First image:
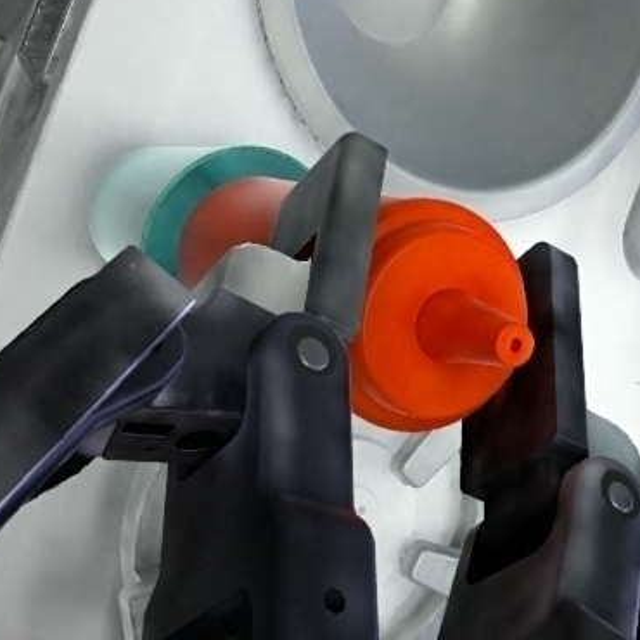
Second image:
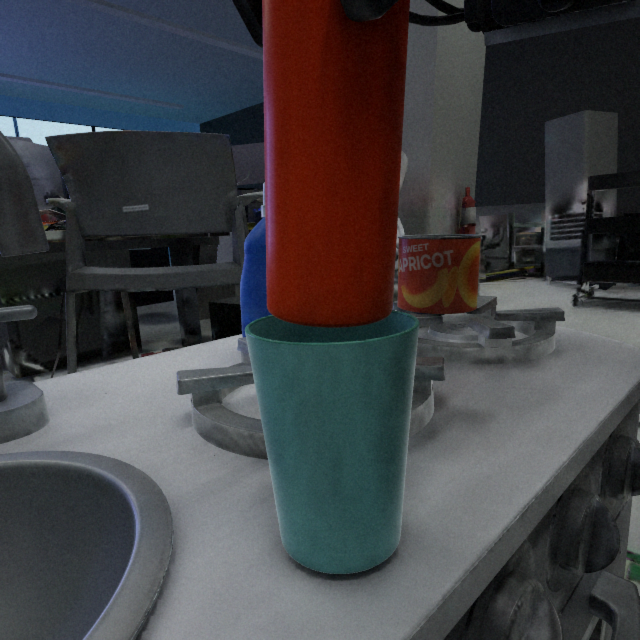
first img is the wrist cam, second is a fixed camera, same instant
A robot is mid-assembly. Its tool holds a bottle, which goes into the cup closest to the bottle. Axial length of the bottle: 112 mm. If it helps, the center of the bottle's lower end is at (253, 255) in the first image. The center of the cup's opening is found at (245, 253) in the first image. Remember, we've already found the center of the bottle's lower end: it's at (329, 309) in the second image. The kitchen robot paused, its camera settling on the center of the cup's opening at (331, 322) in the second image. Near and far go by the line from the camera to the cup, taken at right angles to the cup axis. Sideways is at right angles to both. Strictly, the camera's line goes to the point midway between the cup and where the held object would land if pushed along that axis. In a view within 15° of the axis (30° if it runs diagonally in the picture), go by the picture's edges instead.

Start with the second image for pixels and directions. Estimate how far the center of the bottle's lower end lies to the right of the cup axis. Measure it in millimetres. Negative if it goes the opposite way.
0
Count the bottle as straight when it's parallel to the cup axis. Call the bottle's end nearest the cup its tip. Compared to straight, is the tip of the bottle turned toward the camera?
No
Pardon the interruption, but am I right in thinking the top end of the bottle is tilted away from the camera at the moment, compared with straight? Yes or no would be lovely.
No
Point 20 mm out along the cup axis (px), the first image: (282, 270)
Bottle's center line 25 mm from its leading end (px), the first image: (290, 268)
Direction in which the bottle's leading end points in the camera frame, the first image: [-0.39, -0.08, 0.92]
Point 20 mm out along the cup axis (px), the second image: (328, 250)
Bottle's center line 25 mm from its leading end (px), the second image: (331, 218)
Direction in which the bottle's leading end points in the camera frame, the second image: [-0.01, 0.95, 0.30]
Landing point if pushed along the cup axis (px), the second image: (330, 322)
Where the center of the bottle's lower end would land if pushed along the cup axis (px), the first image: (247, 252)
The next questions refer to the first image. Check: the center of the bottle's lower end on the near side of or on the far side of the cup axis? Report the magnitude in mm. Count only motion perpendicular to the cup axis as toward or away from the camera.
0 mm
